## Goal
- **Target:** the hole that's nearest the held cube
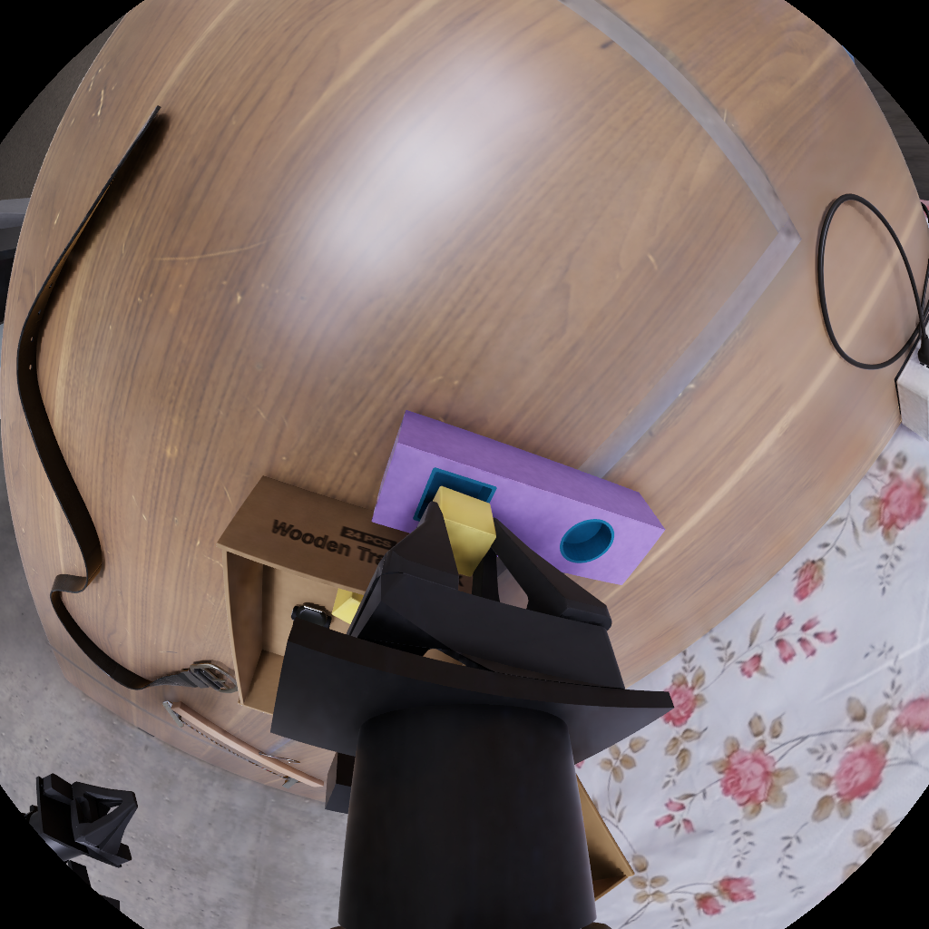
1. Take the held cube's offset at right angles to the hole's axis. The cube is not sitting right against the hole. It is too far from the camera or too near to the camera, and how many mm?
Too far from the camera, by 4.0 mm.
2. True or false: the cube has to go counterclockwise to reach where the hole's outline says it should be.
True.
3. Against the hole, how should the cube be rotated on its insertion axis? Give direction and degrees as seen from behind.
Anticlockwise 4°
